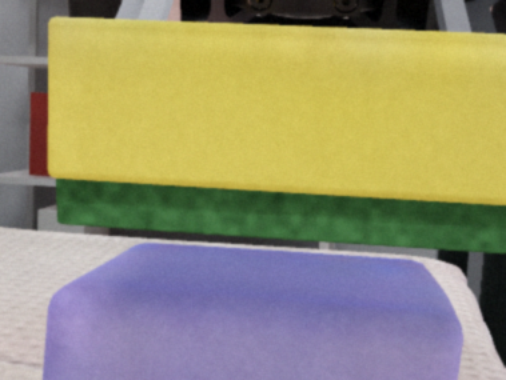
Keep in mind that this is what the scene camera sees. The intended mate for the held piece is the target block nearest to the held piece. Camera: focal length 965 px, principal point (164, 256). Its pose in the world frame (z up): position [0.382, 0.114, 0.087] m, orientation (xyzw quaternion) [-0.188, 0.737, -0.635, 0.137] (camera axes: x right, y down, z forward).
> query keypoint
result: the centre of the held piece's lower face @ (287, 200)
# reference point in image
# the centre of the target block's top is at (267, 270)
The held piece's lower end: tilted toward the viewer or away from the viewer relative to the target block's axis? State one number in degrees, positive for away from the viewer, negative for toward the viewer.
1.4
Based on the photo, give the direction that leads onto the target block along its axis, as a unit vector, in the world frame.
[0.00, 0.00, -1.00]
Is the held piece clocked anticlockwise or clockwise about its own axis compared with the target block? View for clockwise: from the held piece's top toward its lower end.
anticlockwise
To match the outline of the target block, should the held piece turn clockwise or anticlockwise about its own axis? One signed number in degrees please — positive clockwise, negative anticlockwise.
2.7
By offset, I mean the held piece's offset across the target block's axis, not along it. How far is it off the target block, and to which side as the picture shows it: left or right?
3.2 mm to the right
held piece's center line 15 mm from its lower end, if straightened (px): (292, 121)
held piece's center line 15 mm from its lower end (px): (292, 121)
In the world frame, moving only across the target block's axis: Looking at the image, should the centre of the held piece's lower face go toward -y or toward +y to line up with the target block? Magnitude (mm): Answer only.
3.8 mm -y
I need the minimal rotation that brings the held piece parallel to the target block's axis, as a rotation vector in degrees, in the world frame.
[1, 1, 0]
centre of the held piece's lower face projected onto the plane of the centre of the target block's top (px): (283, 276)
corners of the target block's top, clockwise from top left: (49, 288), (138, 238), (432, 257), (461, 320)
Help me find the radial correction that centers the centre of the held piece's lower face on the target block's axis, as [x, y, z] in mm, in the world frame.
[4.8, -3.8, 0.0]
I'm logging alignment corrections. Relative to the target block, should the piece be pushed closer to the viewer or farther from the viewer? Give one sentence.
It should be pushed farther from the viewer.
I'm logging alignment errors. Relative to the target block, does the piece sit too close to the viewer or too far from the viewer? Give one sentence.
It sits too close to the viewer.
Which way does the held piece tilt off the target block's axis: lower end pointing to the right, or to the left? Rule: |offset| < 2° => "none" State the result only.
none
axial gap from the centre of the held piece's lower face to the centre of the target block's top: 14.8 mm
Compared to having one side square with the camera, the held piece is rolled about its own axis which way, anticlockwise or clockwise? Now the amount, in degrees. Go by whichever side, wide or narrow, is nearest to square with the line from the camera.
1.3° clockwise
